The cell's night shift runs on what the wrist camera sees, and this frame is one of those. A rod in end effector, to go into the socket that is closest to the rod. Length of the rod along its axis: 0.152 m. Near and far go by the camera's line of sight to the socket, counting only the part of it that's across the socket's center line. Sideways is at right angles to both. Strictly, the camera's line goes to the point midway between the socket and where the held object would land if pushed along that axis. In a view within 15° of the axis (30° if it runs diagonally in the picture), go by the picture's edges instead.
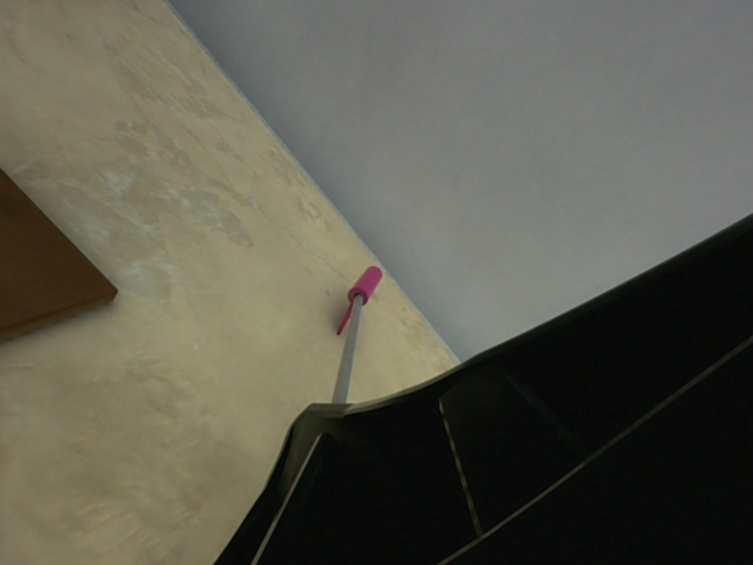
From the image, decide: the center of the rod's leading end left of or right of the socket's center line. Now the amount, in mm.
0 mm
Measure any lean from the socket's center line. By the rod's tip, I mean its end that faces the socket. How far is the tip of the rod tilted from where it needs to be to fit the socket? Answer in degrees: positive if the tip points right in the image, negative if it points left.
-10°
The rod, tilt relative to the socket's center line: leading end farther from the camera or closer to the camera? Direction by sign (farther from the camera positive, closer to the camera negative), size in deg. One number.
8
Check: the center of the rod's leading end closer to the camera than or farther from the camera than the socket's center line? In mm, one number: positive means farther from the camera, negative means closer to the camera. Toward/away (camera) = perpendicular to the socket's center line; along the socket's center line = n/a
-4
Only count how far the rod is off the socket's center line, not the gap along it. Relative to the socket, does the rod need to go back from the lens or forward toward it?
Back from the lens, 4 mm.
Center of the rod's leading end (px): [359, 295]
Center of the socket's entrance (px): [357, 297]
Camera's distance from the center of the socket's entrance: 22.4 cm
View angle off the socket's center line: 32°
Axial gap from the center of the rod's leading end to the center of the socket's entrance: 2 mm
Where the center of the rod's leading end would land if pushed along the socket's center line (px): [360, 294]
